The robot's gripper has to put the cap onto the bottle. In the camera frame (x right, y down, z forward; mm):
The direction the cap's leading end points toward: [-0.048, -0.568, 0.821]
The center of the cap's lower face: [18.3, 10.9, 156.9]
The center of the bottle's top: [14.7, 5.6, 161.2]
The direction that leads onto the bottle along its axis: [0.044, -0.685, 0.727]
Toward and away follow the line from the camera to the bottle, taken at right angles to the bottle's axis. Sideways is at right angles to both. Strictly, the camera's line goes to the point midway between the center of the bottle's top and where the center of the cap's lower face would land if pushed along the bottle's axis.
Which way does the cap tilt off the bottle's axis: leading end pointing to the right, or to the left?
left
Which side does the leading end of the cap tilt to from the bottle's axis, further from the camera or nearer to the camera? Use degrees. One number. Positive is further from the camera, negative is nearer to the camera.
8
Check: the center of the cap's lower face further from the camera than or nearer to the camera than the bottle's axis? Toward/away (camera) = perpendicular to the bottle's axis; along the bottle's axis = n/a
further
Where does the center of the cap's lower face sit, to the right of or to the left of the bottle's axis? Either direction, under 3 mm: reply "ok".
right
